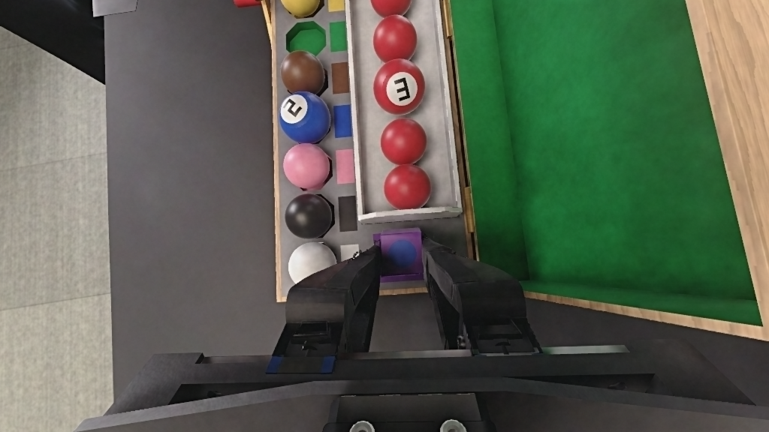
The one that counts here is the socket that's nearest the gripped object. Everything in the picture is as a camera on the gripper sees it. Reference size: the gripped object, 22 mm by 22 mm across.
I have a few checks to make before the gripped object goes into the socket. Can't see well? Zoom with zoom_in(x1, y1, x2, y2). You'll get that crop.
zoom_in(320, 200, 440, 320)
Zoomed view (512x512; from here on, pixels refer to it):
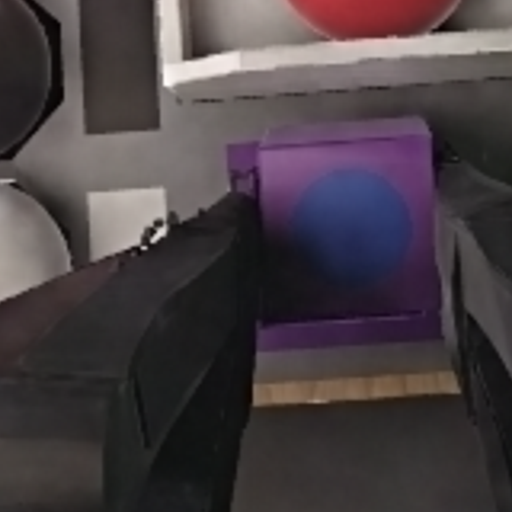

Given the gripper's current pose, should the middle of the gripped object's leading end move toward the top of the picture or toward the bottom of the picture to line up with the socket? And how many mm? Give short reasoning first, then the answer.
Leading end at [350, 198], socket at [335, 240]
Gap along the axis ≈ 16.4 mm
Pushed straight in, it lands at [350, 202]
Its miss has a component of 38.4 px toward the top of the picture
Scale that way ≈ 6.56 px/mm
Offset = 38.4 / 6.56 = 5.9 mm
Final answer: Down, 5.9 mm

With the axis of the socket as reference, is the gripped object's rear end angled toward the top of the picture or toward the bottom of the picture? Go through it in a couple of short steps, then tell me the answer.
Leading end at [350, 198]
20 mm back along its center line: [351, 225]
If it were straight, that would be at [350, 193]
The difference has a component of 32.2 px toward the bottom of the picture
At about 8.02 px/mm, that's 32.2 / 8.02 = 4.0 mm
Its rear end leans asin(4.0 / 20) = 12° that way, so its leading end points toward the top of the picture
Final answer: Down

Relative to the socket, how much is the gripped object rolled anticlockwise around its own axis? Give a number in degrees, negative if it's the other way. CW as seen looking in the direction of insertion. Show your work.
Across its leading end, its midline runs from [273, 204] to [428, 193]
Matched to the socket, that would run from [272, 202] to [428, 194]
So it's rolled about 1° anticlockwise
Final answer: 1
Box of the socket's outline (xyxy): [249, 154, 424, 327]
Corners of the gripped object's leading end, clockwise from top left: [266, 126], [423, 115], [434, 270], [279, 280]
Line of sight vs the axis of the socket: 1°
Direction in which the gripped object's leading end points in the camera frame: [0.06, -0.07, 1.00]
